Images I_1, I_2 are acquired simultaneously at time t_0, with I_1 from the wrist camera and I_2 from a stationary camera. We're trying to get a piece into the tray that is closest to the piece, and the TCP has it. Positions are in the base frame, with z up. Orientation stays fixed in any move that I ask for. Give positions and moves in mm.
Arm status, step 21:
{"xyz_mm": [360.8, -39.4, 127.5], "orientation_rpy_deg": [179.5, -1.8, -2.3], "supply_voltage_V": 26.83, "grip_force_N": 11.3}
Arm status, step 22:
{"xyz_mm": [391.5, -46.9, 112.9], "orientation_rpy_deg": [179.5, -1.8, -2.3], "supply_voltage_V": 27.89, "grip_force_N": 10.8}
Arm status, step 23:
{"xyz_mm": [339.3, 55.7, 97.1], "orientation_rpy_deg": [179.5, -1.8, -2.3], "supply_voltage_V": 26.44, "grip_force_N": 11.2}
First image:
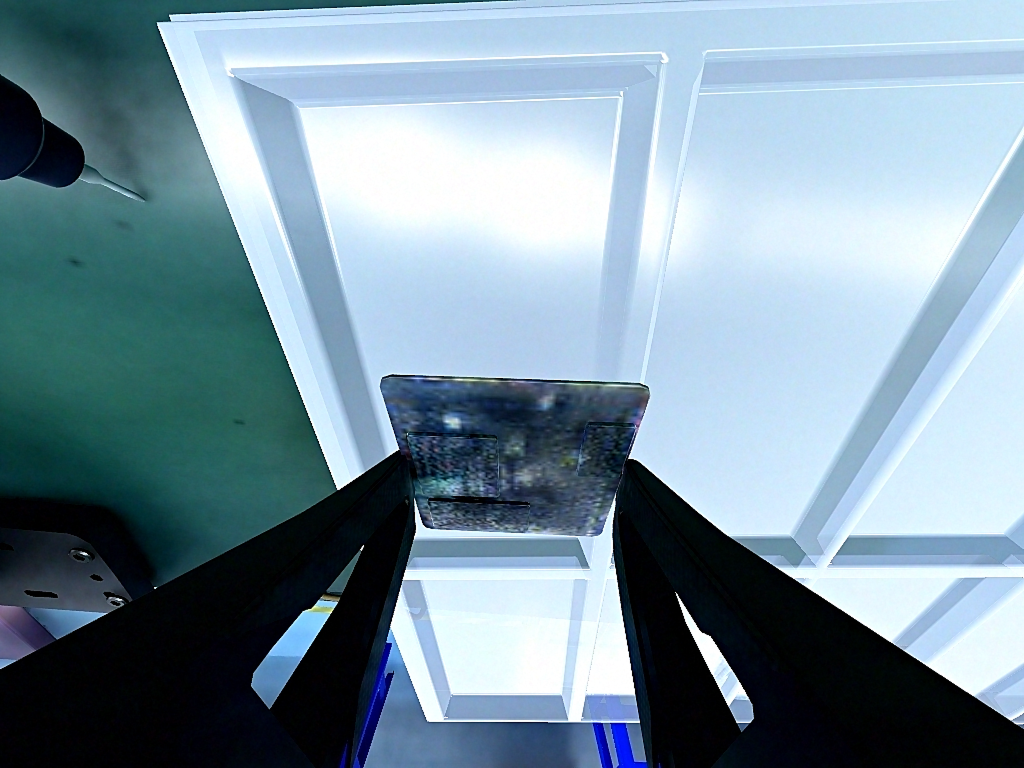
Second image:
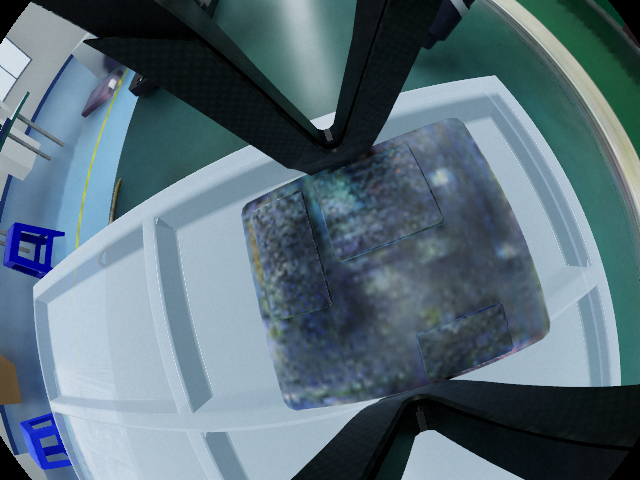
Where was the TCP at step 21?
[360.8, -39.4, 127.5]
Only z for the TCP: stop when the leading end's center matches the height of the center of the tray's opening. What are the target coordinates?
[339.3, 55.7, 73.1]
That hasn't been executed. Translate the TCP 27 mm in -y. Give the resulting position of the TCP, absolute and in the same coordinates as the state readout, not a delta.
[339.3, 28.7, 97.1]
